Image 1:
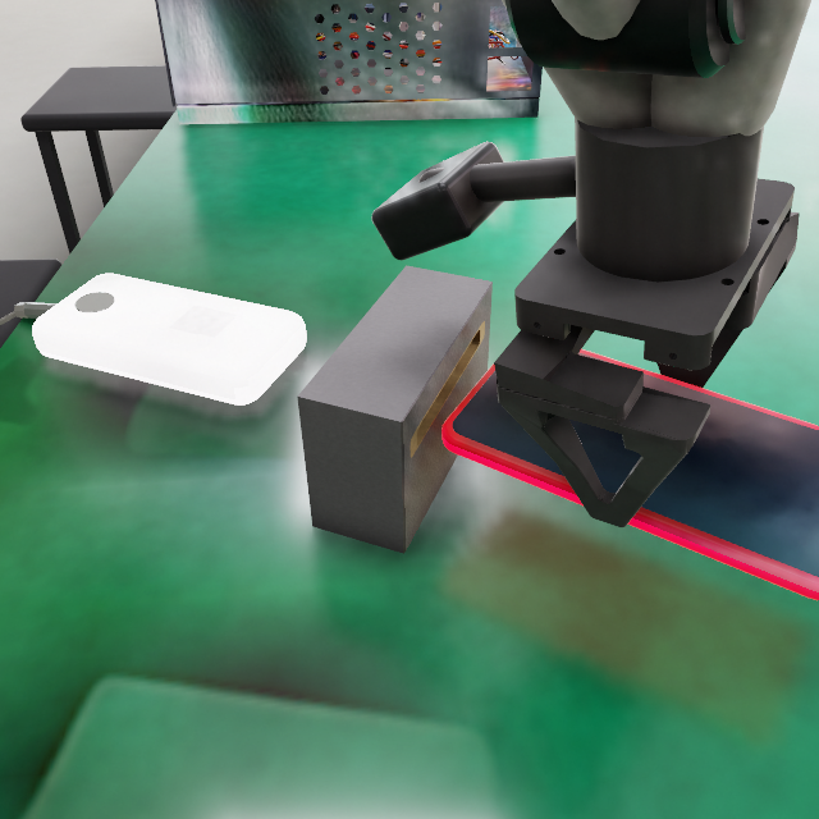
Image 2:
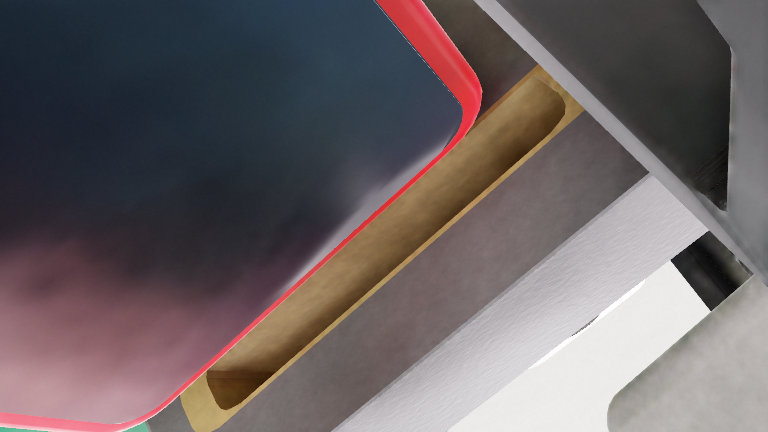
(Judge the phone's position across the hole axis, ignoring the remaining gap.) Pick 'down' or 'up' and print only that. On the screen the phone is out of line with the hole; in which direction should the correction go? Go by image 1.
down
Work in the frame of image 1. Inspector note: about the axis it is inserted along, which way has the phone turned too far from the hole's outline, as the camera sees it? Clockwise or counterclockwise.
counterclockwise
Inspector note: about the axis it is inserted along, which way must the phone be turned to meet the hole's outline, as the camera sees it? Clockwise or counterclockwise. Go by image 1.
clockwise
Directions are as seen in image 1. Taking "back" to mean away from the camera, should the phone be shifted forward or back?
forward
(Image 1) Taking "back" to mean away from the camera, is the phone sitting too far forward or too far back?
too far back
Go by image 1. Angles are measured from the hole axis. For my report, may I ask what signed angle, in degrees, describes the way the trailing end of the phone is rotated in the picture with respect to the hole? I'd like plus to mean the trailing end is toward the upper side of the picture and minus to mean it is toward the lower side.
-7°
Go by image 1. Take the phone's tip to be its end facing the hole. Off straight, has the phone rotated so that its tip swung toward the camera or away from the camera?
Away from the camera
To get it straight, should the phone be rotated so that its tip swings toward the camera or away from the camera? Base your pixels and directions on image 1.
Toward the camera
